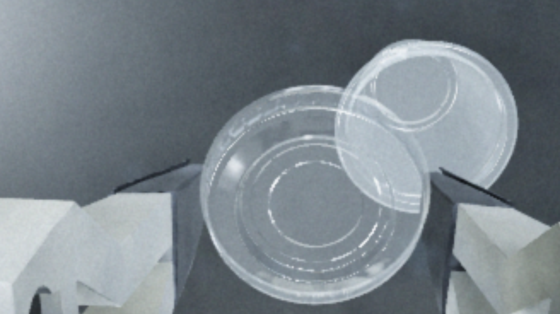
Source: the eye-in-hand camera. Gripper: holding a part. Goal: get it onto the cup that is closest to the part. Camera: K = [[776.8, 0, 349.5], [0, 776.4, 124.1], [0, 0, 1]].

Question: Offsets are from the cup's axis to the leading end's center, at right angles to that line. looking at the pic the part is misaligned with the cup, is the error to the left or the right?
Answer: to the left
